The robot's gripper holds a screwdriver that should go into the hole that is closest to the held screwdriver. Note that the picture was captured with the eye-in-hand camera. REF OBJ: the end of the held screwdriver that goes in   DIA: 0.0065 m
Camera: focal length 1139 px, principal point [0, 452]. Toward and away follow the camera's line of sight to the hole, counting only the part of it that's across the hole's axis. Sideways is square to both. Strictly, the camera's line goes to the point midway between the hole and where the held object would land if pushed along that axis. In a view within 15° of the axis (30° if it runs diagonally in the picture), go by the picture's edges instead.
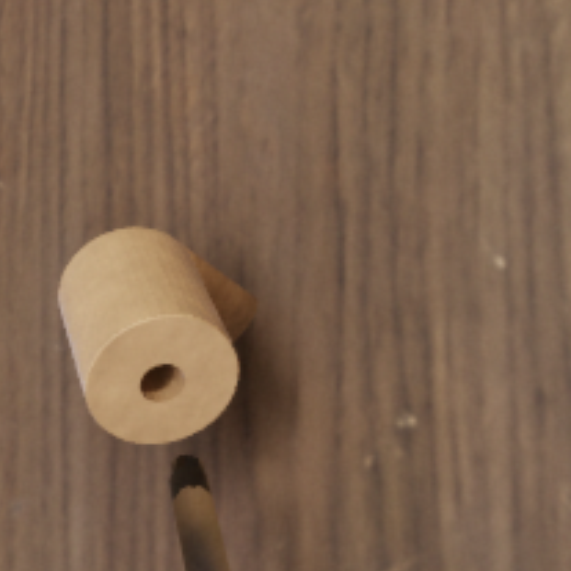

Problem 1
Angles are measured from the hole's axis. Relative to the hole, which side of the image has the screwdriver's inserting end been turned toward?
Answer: Right
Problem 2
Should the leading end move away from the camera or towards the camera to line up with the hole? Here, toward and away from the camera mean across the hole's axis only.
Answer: towards
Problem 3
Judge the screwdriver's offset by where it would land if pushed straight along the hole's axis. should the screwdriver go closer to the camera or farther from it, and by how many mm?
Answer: closer to the camera, 9.7 mm
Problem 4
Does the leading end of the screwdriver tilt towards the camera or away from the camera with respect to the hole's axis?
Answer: away
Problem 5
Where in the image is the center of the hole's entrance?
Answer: [162, 383]
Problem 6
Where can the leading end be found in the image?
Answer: [183, 459]
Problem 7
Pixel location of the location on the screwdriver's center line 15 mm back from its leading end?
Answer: [194, 508]
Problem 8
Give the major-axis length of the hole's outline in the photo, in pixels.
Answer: 47
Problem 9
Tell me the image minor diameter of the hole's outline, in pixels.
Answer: 36
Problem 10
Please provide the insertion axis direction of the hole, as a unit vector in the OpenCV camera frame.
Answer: [-0.10, -0.62, 0.78]
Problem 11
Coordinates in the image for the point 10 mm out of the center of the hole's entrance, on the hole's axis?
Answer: [175, 416]
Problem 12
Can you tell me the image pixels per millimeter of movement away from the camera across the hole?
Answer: 4.5
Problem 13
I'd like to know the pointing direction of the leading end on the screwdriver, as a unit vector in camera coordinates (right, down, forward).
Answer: [0.02, -0.53, 0.85]
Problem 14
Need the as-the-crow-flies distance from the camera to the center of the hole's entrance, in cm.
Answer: 20.4 cm
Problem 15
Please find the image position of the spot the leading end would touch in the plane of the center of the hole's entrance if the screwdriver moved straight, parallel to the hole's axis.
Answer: [170, 425]
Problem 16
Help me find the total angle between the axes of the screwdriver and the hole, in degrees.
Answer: 9.5
